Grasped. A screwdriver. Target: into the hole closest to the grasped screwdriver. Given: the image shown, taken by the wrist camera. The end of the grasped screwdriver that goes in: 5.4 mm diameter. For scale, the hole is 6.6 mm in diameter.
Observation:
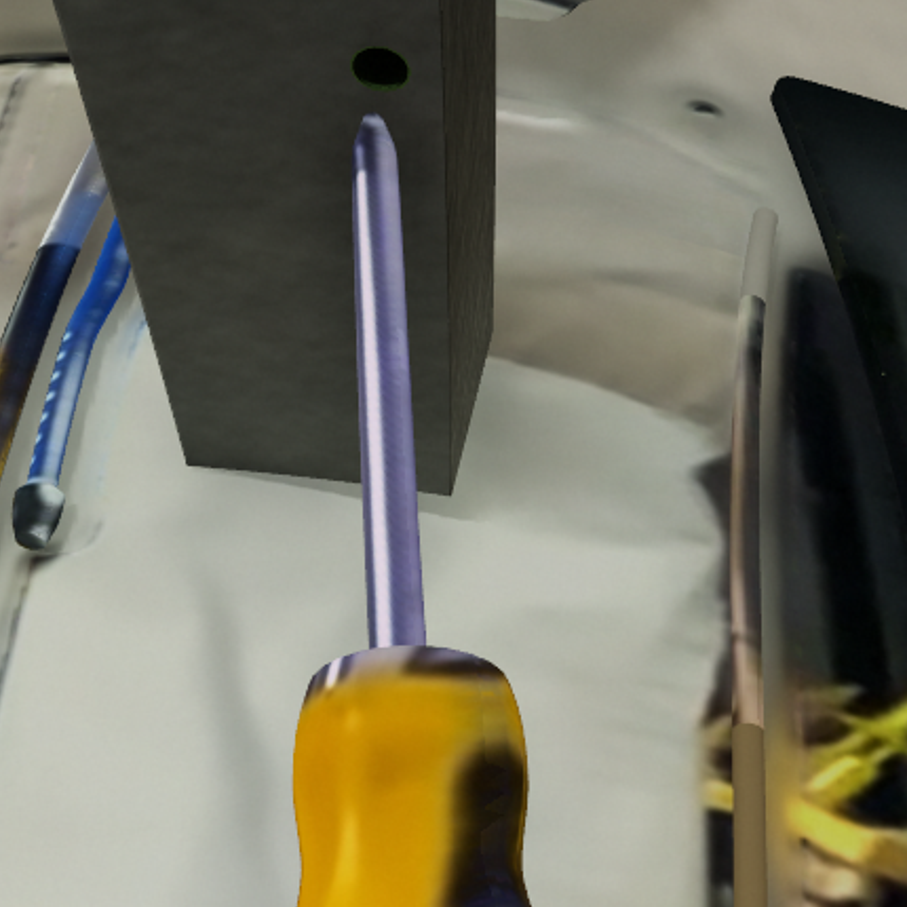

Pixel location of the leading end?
(372, 118)

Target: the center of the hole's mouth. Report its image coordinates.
(380, 69)

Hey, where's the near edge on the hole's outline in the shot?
(388, 49)

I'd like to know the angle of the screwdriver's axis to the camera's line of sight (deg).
40 deg

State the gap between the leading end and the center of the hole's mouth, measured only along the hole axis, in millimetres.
5 mm

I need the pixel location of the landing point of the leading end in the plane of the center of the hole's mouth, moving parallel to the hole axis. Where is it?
(381, 97)

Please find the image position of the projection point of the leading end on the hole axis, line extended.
(371, 89)

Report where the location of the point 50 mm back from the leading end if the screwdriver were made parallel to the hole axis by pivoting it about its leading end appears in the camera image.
(270, 382)

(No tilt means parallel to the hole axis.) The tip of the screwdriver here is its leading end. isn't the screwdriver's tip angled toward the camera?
yes

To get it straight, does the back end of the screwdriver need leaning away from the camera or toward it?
Toward the camera

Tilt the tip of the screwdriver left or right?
Right

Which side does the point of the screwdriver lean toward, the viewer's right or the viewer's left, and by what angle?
The viewer's left, 14°

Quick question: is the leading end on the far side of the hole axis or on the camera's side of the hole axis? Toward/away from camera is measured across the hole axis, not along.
Far side

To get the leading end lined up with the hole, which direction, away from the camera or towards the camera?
Towards
